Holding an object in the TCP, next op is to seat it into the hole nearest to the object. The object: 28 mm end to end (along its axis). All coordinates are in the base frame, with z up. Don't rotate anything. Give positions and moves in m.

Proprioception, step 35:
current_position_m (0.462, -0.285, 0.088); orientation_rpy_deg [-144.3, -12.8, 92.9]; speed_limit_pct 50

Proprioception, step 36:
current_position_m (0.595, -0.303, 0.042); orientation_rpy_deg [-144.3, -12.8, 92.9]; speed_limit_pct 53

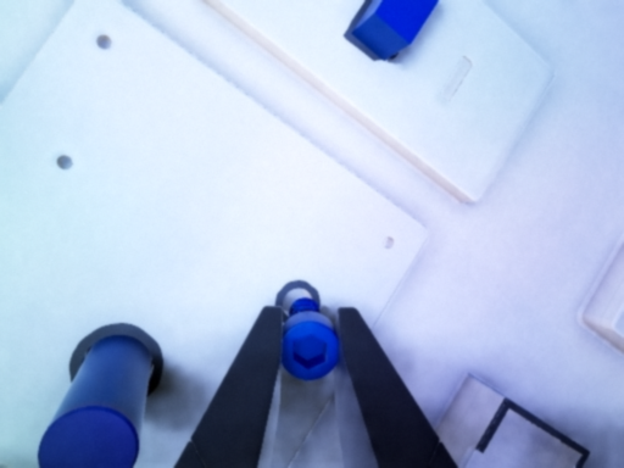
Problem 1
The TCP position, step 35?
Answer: (0.462, -0.285, 0.088)

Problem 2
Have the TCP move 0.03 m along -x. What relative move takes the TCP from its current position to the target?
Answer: (-0.030, 0.000, 0.000)

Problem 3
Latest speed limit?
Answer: 53%
